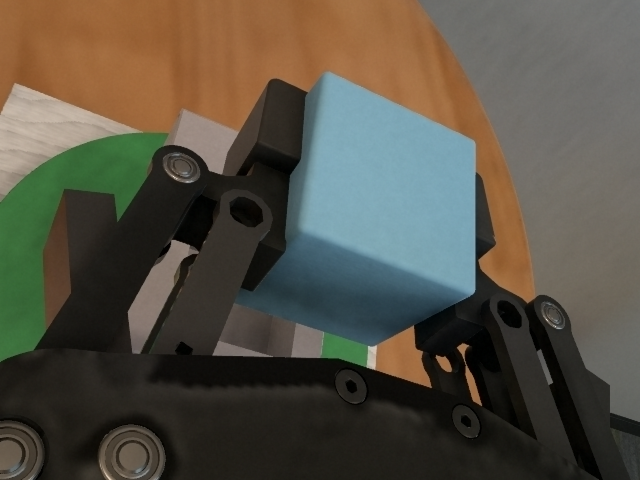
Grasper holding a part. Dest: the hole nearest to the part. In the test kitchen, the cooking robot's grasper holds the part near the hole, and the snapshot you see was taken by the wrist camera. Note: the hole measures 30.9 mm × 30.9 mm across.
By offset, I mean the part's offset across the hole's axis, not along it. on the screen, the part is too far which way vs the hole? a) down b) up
a

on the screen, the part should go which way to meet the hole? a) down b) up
b

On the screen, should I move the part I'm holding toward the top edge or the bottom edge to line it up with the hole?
top

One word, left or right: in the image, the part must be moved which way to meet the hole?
right

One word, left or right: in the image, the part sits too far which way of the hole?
left
